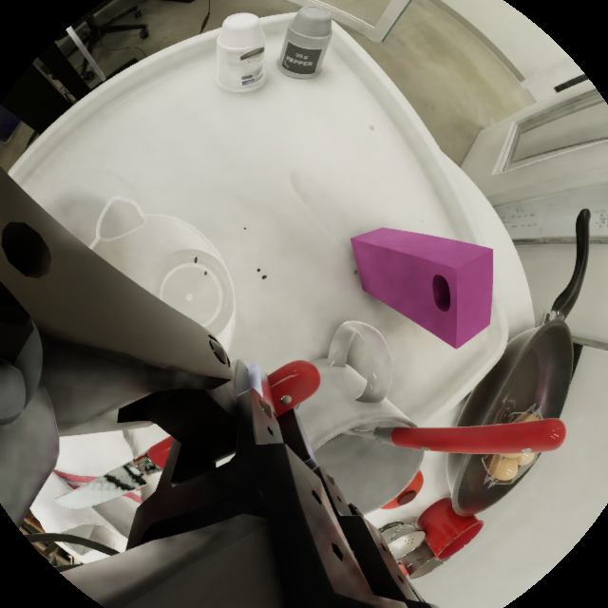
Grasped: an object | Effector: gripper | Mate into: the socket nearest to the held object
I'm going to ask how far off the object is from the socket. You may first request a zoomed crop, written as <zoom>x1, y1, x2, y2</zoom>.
<zoom>180, 180, 480, 480</zoom>
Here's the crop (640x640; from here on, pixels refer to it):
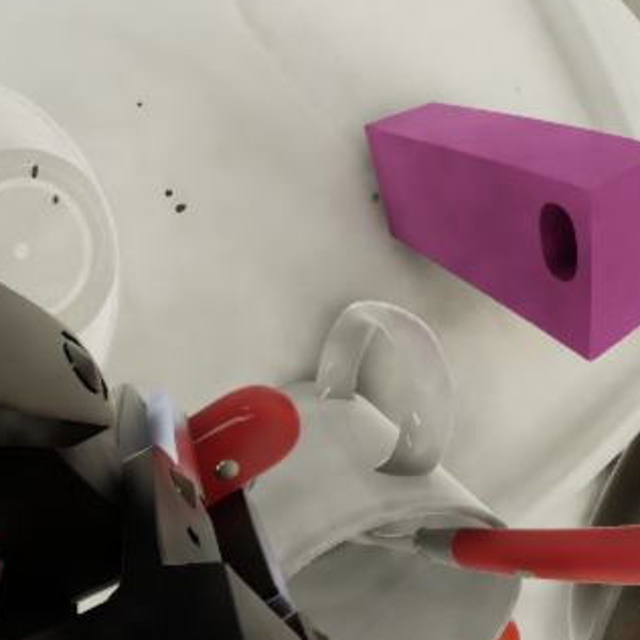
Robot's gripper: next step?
Swing the object's rear end 8.9 deg up in the image and 3.1 deg closer to the camera, pivoting on its leading end. Shift the object 4.6 mm up in the image and 3.2 mm closer to the camera. Then guide it straight in.
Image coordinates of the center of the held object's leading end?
(294, 403)
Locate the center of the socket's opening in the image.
(558, 243)
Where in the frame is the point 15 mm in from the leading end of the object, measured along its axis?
(227, 446)
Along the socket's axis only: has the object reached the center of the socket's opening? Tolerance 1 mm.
No
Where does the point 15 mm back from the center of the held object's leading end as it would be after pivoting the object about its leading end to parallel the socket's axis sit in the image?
(221, 435)
